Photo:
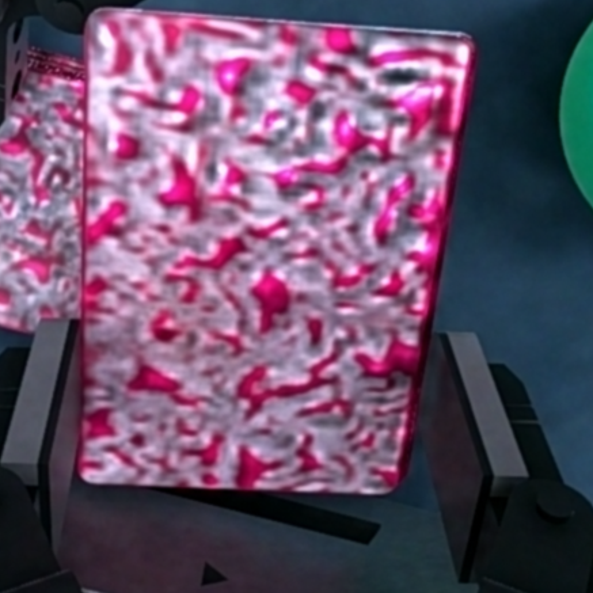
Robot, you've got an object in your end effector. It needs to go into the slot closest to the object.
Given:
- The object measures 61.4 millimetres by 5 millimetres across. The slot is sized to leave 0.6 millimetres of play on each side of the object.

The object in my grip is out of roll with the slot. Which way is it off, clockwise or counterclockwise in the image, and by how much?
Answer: Counterclockwise, by 6.5°.

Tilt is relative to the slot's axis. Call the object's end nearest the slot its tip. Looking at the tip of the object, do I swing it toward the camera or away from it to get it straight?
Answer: Away

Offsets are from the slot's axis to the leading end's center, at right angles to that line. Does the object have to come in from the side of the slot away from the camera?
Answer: No

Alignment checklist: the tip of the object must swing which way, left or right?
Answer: left

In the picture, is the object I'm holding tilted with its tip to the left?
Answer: No

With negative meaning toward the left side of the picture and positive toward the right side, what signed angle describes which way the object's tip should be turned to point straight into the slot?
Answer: -11.4°

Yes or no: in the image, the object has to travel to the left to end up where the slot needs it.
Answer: Yes

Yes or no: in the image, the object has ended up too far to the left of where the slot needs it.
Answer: No
